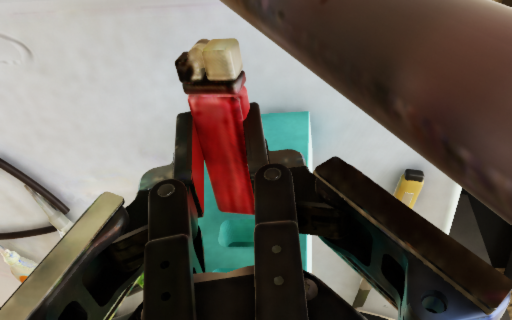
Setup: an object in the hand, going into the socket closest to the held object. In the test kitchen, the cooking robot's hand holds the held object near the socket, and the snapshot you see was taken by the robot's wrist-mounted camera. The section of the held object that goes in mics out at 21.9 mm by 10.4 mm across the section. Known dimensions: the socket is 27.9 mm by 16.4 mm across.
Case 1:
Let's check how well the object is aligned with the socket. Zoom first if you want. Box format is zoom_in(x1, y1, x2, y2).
zoom_in(70, 10, 350, 290)
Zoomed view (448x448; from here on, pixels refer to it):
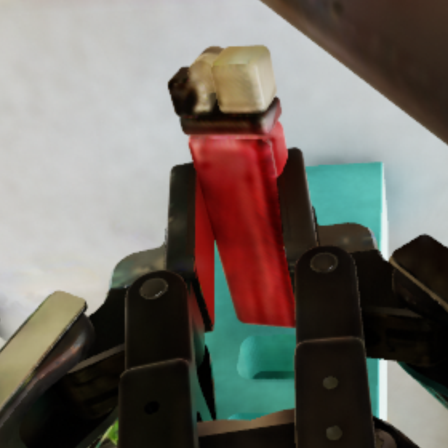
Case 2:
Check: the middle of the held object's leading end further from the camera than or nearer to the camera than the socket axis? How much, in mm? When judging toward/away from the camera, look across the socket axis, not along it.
Further, 4.1 mm
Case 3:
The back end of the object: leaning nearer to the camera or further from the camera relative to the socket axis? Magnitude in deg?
Further, 4°
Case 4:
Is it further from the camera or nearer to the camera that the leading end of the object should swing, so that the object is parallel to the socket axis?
Further
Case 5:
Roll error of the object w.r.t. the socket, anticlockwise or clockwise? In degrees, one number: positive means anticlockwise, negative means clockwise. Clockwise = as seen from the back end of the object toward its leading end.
-10
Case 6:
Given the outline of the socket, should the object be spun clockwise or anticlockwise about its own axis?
Anticlockwise
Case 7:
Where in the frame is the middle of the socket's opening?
[286, 356]
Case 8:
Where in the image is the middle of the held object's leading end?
[276, 318]
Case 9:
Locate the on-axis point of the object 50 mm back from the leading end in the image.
[239, 163]
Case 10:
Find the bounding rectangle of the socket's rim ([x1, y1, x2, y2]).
[233, 333, 336, 379]
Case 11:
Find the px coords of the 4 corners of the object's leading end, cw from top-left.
[247, 304], [316, 310], [307, 332], [236, 326]
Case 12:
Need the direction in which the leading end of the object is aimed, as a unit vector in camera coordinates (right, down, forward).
[0.16, 0.80, 0.58]
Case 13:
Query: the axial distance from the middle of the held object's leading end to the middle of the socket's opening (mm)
11.5 mm
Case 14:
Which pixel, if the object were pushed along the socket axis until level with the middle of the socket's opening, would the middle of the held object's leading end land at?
[282, 346]
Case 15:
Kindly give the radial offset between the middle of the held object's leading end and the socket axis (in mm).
4.1 mm
